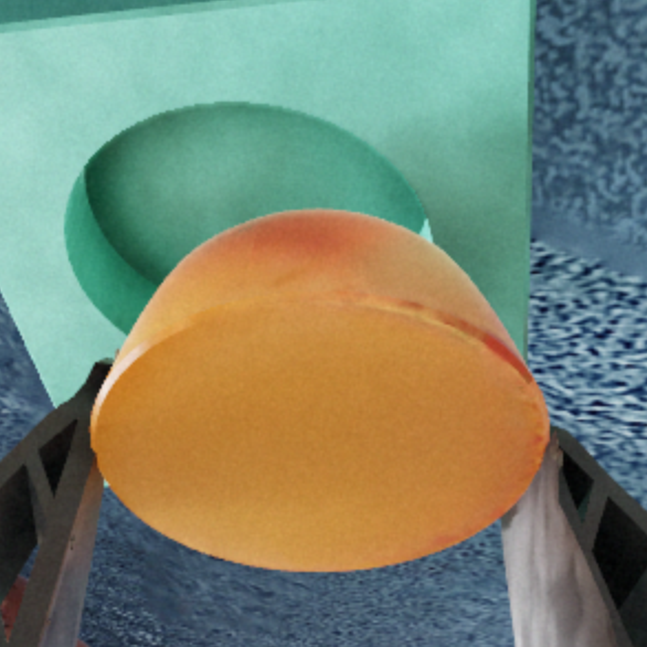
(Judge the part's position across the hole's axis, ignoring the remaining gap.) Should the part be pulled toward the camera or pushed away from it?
pulled

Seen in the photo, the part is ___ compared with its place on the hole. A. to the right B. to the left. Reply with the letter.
A

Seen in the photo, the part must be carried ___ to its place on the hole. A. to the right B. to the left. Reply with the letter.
B

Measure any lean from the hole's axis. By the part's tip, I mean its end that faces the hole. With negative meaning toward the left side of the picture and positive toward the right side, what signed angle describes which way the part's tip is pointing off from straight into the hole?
-4°

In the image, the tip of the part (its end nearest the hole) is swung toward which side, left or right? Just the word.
left

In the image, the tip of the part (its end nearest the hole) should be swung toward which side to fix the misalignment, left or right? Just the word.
right
